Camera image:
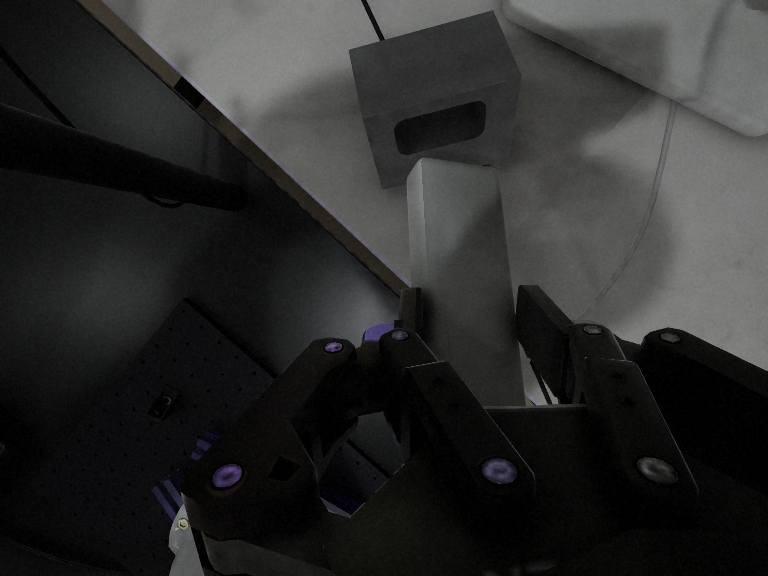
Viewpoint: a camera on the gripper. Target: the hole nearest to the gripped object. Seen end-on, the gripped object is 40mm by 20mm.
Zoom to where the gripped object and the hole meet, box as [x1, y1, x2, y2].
[290, 20, 710, 440]
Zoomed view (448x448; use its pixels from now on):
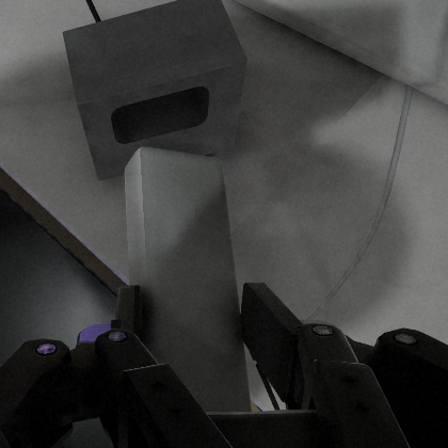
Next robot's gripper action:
Tilt the gripped object's rear end 10° to the right and 5° toward the viewer, pivoting on its leading end. Twist it 25° anticlockwise, as seen from its rear end. Then guide it straight in.
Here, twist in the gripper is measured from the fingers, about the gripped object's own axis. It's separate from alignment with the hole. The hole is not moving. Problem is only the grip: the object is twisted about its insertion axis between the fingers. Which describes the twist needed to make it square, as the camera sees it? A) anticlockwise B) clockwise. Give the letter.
A
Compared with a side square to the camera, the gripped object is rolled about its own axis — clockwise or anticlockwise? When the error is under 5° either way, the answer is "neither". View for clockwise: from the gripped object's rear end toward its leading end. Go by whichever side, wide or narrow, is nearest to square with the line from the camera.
Clockwise
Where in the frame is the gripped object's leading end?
[172, 160]
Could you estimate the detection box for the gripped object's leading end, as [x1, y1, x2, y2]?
[124, 142, 222, 175]
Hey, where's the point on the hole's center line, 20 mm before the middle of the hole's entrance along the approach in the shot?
[170, 151]
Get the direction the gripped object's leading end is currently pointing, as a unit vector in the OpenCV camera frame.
[-0.03, -0.96, 0.28]
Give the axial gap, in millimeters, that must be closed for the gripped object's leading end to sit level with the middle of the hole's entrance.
25.1 mm
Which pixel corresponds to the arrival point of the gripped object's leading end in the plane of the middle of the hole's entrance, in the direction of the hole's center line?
[159, 116]
